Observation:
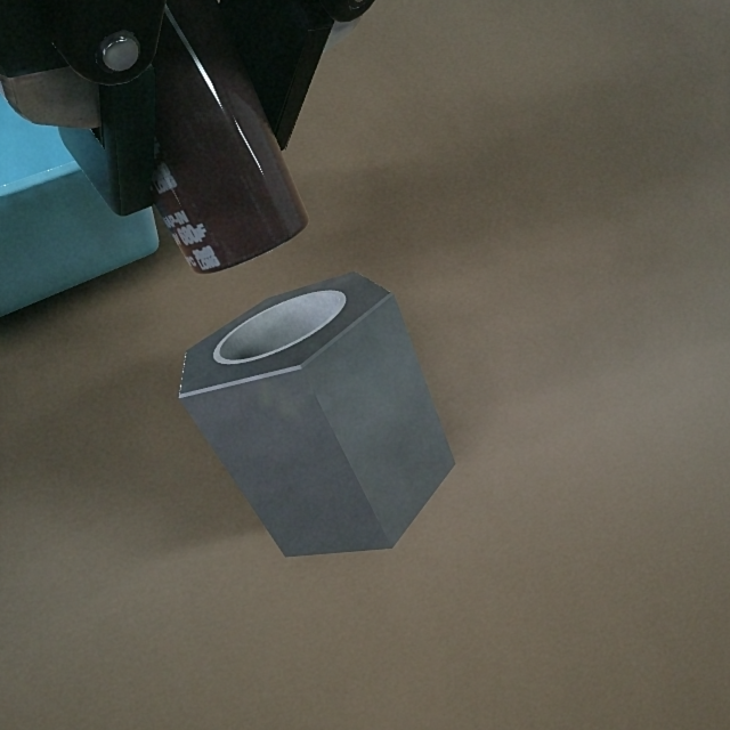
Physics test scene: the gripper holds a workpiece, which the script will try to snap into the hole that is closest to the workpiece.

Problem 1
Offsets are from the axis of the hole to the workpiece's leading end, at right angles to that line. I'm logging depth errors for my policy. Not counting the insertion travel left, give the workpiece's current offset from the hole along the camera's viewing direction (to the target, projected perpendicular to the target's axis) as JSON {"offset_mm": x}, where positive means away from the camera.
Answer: {"offset_mm": 3.0}

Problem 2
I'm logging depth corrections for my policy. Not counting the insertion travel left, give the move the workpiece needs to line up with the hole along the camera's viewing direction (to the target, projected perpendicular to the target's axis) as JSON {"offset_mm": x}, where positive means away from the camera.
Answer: {"offset_mm": -3.0}

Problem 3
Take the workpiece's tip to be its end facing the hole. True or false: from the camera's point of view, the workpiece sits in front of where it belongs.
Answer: False

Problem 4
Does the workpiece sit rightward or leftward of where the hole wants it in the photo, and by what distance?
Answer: Rightward, 2.5 mm

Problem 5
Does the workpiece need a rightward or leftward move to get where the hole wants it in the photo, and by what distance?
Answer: Leftward, 2.5 mm
